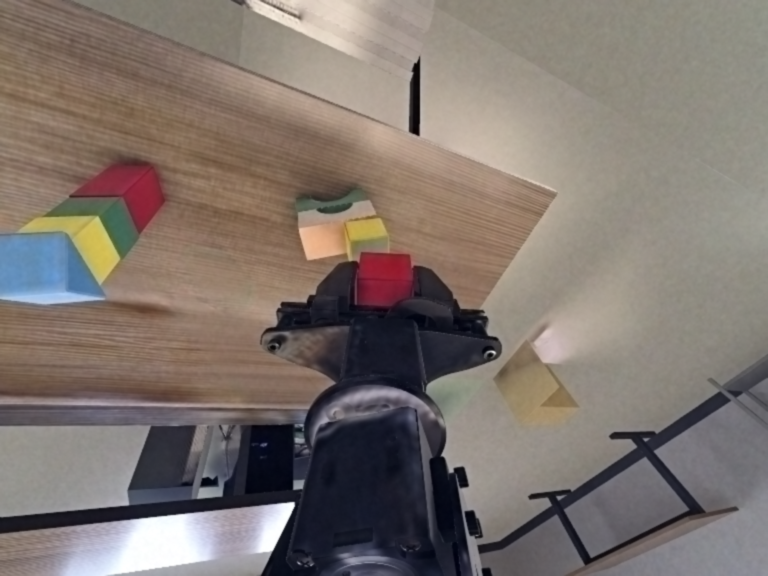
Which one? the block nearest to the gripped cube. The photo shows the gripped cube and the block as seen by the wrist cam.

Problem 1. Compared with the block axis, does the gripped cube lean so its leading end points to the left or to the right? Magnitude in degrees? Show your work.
Leading end at (384, 272)
20 mm back along its center line: (384, 290)
If it were straight, that would be at (391, 291)
The difference has a component of 6.8 px to the left
At about 1.71 px/mm, that's 6.8 / 1.71 = 4.0 mm
Its rear end leans asin(4.0 / 20) = 12° that way, so its leading end points to the right
=> Right, 12°
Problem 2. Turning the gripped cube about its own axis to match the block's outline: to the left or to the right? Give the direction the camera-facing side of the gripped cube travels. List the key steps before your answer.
Across its leading end, its midline runs from (360, 271) to (408, 273)
Matched to the block, that would run from (360, 272) to (408, 271)
So it's rolled about 5° to the right
=> Left
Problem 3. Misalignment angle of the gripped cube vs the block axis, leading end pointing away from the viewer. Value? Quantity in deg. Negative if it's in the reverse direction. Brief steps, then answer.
Leading end at (384, 272)
20 mm back along its center line: (384, 290)
If it were straight, that would be at (391, 291)
The difference has a component of 3.0 px toward the viewer
At about 1.29 px/mm, that's 3.0 / 1.29 = 2.3 mm
Its rear end leans asin(2.3 / 20) = 7° that way, so its leading end points away from the viewer
=> +7
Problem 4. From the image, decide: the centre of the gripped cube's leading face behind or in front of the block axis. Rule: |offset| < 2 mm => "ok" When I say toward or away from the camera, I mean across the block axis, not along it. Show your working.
Leading end at (384, 272), block at (370, 255)
Gap along the axis ≈ 35.1 mm
Pushed straight on, it lands at (373, 244)
Its miss has a component of 9.6 px toward the viewer
Scale that way ≈ 1.16 px/mm
Offset = 9.6 / 1.16 = 8.3 mm
=> In front
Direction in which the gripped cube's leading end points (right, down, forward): [0.01, -0.57, 0.82]
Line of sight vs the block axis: 34°
